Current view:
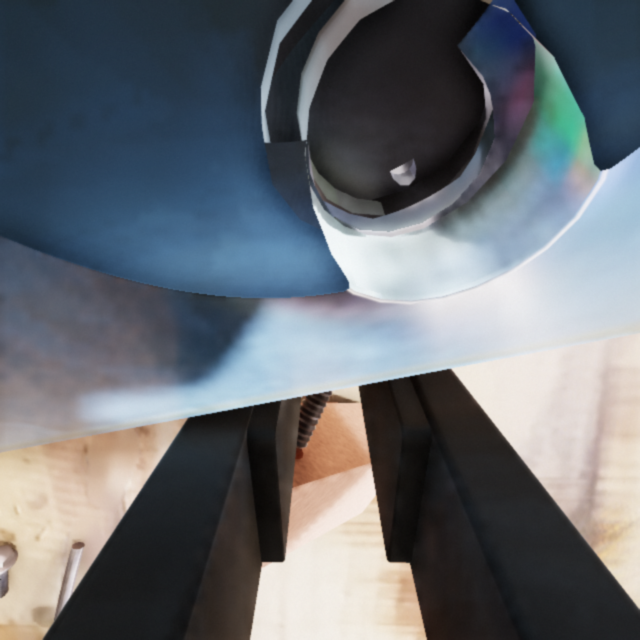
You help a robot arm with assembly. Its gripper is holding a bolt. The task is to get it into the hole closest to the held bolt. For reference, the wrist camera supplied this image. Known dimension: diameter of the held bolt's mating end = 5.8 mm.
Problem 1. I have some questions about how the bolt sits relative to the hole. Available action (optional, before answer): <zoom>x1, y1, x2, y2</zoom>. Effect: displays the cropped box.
<zoom>230, 370, 340, 480</zoom>
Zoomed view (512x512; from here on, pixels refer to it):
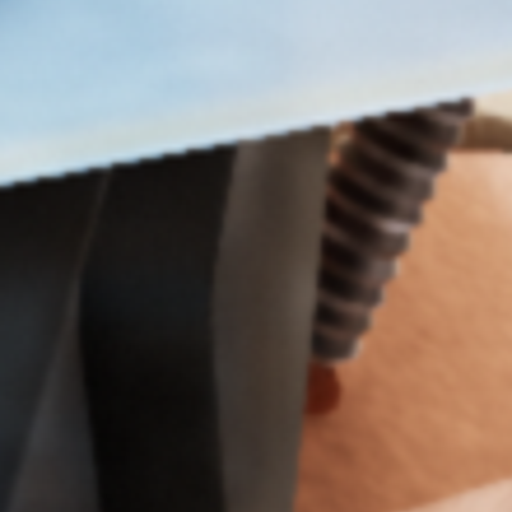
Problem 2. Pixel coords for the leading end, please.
[302, 340]
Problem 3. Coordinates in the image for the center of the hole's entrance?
[286, 364]
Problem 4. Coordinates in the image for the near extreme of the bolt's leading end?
[288, 358]
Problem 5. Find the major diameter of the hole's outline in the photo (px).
131 px
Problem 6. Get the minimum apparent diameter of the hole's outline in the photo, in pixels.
70 px
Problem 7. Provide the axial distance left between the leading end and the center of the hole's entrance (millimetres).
0.6 mm
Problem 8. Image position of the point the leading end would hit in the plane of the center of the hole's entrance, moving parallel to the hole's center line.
[296, 349]
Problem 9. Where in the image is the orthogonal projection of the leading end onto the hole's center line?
[292, 356]
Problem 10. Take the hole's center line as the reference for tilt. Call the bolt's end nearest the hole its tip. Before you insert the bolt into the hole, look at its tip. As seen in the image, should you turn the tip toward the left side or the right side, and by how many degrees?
The left side, 9 degrees
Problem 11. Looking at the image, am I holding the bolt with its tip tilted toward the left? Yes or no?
No
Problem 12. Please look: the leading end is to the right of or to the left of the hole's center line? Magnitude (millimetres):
0.0 mm
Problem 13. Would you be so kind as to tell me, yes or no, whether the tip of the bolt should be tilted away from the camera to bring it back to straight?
Yes
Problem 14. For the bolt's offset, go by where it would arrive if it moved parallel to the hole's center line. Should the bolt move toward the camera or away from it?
toward
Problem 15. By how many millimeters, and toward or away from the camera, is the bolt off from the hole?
1.8 mm away from the camera.
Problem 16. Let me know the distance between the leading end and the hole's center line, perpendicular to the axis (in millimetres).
1.8 mm
